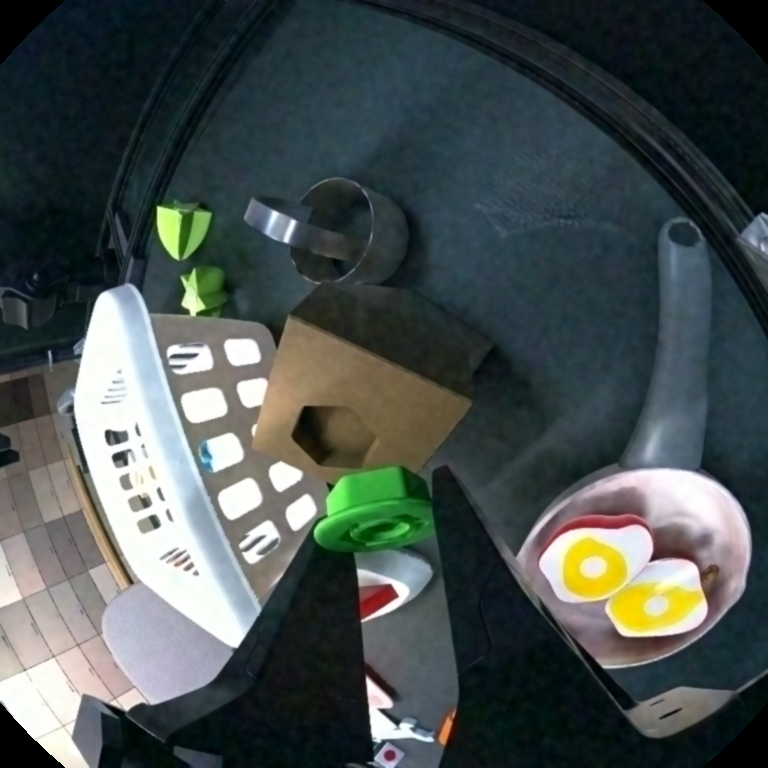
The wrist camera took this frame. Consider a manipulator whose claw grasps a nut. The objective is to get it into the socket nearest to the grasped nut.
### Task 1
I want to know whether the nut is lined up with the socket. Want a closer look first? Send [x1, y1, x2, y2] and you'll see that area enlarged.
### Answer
[220, 330, 540, 650]
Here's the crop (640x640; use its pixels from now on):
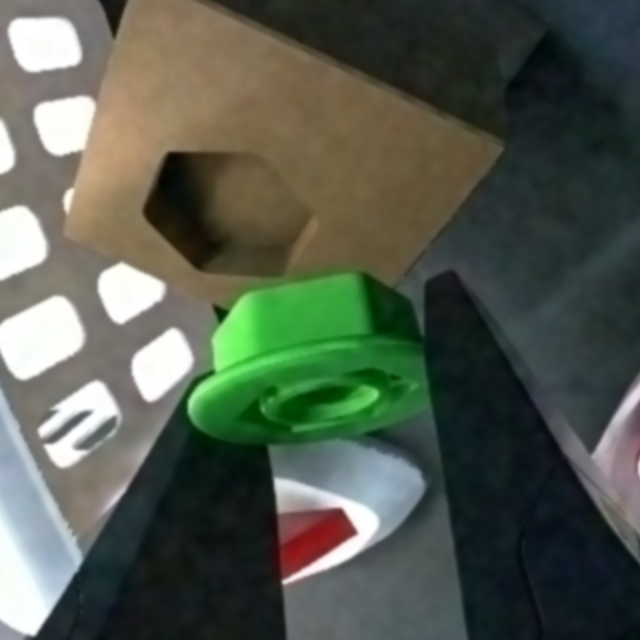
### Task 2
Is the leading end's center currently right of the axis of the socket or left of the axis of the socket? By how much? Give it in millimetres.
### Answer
16 mm right
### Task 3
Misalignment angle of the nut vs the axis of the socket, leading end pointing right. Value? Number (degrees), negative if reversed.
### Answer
-21
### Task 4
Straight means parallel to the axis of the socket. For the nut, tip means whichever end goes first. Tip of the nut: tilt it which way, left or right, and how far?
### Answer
21° to the right
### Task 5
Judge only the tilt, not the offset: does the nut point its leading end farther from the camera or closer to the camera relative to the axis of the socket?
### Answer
closer
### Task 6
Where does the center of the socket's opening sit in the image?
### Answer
(227, 218)
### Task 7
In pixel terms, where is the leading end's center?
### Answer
(312, 320)
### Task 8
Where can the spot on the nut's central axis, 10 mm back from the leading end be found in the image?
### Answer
(325, 389)
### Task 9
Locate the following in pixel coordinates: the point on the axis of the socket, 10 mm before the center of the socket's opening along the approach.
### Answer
(209, 264)
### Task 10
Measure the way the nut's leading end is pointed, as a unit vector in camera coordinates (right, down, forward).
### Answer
[-0.17, -0.72, 0.67]
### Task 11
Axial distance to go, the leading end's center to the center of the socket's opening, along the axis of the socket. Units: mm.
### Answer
17 mm
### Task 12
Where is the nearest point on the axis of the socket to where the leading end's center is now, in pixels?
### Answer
(196, 301)
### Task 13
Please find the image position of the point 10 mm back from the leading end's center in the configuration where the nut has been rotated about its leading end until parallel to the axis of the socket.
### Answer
(299, 381)
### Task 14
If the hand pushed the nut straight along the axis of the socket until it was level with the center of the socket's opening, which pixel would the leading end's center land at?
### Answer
(330, 233)
